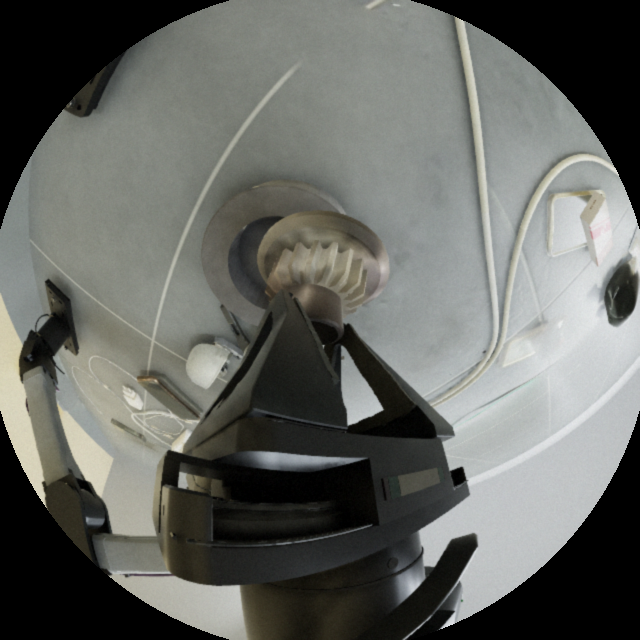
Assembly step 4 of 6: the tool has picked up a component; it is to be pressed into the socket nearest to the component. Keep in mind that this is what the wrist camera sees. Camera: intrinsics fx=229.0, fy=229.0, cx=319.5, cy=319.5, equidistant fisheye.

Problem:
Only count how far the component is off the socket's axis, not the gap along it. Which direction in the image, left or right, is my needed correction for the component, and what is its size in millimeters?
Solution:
Left, 30 mm

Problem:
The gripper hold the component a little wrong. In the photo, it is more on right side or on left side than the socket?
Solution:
Right side

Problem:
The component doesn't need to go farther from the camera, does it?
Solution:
Yes, it does.

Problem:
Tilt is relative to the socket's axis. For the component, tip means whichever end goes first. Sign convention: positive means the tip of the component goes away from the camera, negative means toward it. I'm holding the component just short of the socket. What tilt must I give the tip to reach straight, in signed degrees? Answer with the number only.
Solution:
21

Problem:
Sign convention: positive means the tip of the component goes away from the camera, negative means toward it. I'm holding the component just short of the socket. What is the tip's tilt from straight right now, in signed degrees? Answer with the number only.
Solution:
-21

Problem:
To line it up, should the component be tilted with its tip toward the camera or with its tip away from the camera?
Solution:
Tilt it 21° with its tip away from the camera.
